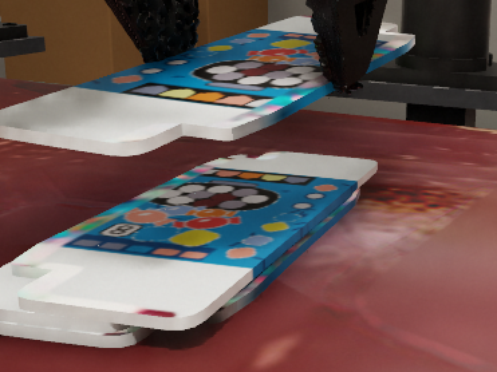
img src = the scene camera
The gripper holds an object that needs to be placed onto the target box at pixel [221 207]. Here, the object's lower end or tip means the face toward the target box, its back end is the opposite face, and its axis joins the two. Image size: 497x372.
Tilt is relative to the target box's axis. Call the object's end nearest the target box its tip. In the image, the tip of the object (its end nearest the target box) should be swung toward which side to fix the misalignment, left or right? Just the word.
left
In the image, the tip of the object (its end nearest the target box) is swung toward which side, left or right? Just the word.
right
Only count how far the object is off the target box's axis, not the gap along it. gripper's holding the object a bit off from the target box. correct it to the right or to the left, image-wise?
to the left
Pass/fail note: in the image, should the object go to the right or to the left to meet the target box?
To the left
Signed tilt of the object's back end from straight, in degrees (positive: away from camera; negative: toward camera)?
-6°
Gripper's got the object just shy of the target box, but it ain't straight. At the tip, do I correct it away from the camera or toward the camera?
Toward
